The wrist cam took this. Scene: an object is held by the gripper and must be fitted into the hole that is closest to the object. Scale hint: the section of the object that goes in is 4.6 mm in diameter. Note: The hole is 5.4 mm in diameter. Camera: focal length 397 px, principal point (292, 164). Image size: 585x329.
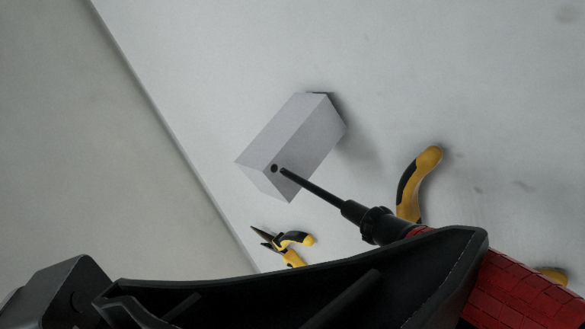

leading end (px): (280, 169)
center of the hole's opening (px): (274, 168)
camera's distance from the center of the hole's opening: 24.9 cm
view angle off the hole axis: 37.7°
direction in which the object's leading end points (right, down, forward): [-0.46, -0.24, 0.86]
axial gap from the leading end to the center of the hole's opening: 10 mm
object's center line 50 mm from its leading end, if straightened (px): (339, 188)
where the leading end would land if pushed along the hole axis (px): (270, 166)
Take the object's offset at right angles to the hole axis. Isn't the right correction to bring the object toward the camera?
No
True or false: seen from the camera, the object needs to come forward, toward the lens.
False
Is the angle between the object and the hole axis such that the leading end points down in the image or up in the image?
up
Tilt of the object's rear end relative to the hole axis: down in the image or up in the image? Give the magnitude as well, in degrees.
down, 6.2°
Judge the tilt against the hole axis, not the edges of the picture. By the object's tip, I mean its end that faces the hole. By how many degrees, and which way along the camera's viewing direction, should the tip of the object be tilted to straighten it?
9.2° toward the camera
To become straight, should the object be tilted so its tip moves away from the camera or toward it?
It should be tilted so its tip moves toward the camera.
